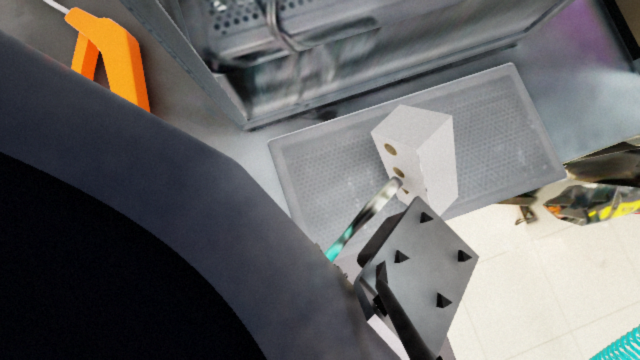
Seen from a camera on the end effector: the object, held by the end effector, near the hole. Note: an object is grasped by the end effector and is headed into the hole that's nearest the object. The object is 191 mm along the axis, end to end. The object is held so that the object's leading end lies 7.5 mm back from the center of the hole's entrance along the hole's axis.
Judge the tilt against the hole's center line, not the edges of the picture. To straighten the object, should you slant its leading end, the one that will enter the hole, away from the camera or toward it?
toward
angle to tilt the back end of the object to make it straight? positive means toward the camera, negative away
-8°
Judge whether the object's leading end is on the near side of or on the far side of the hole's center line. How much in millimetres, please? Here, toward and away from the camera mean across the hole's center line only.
Hard to tell from this view: somewhere between 9.0 mm to the near side and 1.0 mm to the far side. A closer look or another angle would help.
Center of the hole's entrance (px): [398, 172]
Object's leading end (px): [397, 180]
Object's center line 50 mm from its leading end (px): [357, 221]
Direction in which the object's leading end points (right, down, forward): [0.72, -0.64, 0.24]
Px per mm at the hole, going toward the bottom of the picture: 1.2
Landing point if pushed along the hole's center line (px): [403, 174]
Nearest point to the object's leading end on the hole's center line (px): [392, 178]
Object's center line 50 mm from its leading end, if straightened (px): [355, 222]
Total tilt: 8 deg
